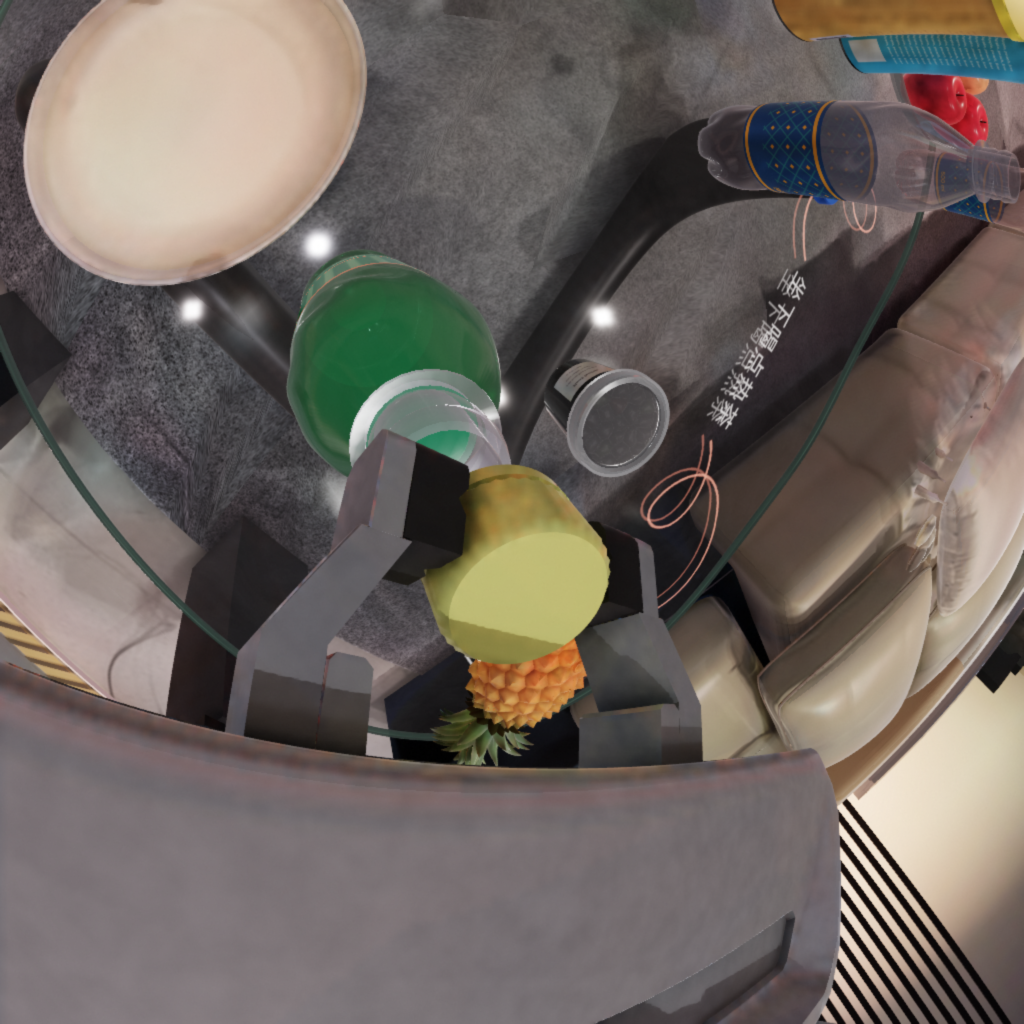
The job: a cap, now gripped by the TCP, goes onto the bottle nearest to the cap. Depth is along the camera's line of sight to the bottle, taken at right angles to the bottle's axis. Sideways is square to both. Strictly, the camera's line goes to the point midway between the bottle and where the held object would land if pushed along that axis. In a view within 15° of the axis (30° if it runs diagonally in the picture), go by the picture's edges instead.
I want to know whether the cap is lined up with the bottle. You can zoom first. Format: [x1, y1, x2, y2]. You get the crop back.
[280, 310, 640, 670]
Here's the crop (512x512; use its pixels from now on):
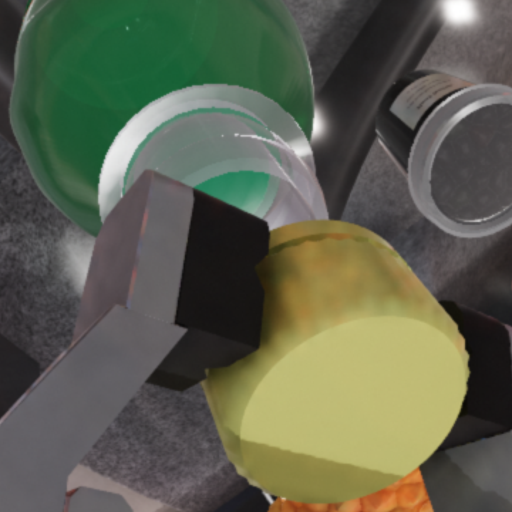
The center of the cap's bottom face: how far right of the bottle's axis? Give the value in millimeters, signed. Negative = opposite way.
2.9
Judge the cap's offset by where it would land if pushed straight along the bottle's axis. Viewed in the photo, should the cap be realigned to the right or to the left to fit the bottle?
Left
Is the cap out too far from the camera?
Yes
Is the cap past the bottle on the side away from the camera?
Yes
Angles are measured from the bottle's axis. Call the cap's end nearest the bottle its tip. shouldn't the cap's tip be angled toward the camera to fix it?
yes
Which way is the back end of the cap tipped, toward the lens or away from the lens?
Toward the lens
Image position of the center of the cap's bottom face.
(305, 326)
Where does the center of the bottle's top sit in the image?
(237, 249)
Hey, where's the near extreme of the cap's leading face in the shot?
(257, 236)
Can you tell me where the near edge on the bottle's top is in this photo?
(193, 168)
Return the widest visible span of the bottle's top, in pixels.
199 px
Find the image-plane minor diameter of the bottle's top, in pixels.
168 px
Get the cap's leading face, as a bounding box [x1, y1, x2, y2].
[190, 220, 412, 417]
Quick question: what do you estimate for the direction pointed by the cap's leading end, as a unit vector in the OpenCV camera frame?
[-0.33, -0.49, 0.81]
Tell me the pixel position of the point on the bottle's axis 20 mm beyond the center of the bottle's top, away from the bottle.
(284, 340)
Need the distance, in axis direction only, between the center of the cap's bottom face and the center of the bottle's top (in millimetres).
4.9 mm
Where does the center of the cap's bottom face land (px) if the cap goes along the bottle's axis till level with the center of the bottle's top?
(294, 306)
